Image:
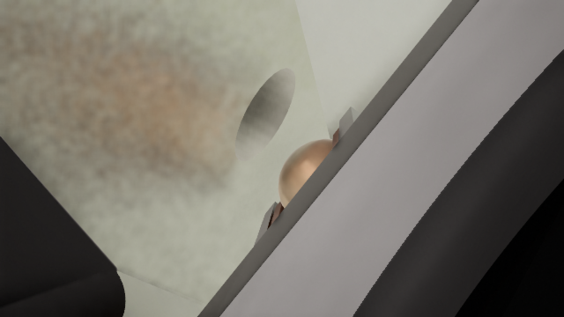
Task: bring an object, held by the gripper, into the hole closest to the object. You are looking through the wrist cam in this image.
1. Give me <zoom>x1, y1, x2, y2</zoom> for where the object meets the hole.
<zoom>160, 0, 420, 260</zoom>
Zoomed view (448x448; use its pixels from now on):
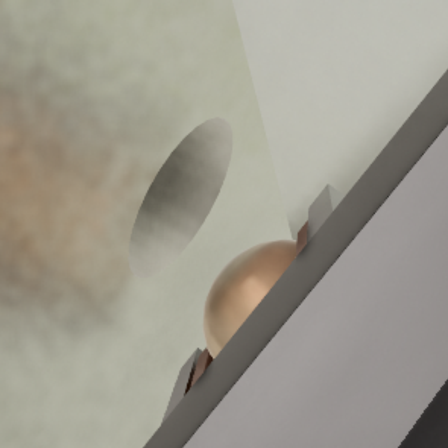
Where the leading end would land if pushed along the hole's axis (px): [180, 239]
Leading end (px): [228, 267]
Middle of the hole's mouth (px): [182, 199]
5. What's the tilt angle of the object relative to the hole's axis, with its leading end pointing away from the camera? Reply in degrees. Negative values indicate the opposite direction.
1
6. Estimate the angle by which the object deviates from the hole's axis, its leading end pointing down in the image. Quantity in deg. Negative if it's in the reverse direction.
-13
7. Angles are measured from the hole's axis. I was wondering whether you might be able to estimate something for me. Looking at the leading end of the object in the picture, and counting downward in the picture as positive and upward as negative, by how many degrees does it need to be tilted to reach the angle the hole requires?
+13°
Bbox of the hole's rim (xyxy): [128, 118, 232, 278]
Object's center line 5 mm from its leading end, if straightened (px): [263, 287]
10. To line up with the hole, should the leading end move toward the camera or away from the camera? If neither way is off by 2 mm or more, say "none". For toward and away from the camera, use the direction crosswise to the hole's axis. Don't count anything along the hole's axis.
Toward
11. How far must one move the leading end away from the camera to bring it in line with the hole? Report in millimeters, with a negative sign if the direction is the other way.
-6.2
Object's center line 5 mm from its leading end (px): [257, 295]
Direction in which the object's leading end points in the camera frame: [-0.68, -0.66, 0.31]
